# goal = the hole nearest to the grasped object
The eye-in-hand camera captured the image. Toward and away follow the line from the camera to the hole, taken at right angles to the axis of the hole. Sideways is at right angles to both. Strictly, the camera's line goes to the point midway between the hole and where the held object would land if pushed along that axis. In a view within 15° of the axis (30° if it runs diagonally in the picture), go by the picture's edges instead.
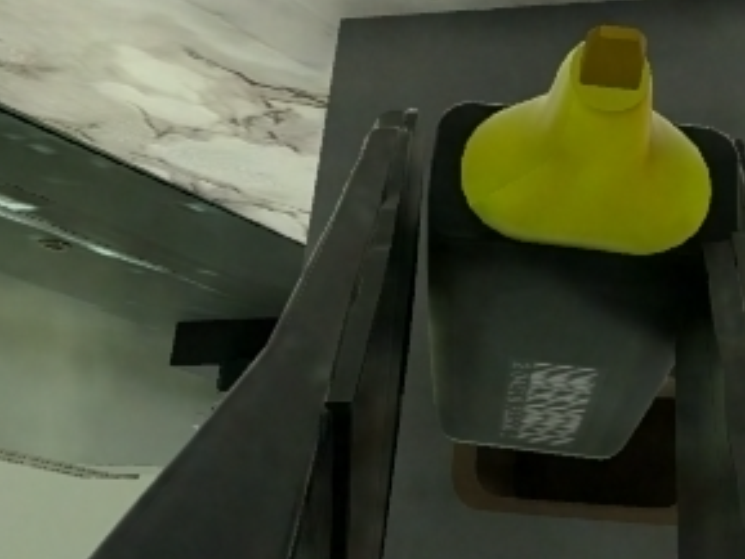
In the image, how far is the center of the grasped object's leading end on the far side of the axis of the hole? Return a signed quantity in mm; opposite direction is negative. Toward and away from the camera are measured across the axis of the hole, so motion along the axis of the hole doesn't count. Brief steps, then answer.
Leading end at (531, 407), hole at (581, 436)
Gap along the axis ≈ 9.7 mm
Pushed straight in, it lands at (554, 420)
Its miss has a component of 31.3 px away from the camera
Scale that way ≈ 7.0 px/mm
Offset = 31.3 / 7.0 = 4.5 mm
=> 4.5
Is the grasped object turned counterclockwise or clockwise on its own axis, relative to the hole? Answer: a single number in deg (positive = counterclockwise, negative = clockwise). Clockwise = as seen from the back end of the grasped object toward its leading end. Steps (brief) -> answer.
Across its leading end, its midline runs from (441, 396) to (622, 418)
Matched to the hole, that would run from (441, 395) to (622, 419)
So it's rolled about 1° counterclockwise
=> 1
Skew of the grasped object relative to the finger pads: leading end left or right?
Left
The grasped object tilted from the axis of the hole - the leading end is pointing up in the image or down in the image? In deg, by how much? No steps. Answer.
Down, 15°
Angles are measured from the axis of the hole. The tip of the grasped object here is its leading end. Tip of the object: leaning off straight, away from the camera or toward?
Away
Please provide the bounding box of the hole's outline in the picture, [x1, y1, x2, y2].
[472, 369, 692, 511]
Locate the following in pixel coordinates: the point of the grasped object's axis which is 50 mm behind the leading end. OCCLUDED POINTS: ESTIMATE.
(562, 273)
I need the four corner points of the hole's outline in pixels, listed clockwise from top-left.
(484, 369), (692, 376), (688, 511), (472, 495)
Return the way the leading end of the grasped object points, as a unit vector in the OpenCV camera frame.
[-0.01, 0.54, 0.84]
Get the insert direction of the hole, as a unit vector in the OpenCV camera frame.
[0.37, 0.44, 0.81]
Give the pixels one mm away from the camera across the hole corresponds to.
7.1
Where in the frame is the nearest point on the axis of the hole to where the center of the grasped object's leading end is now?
(559, 423)
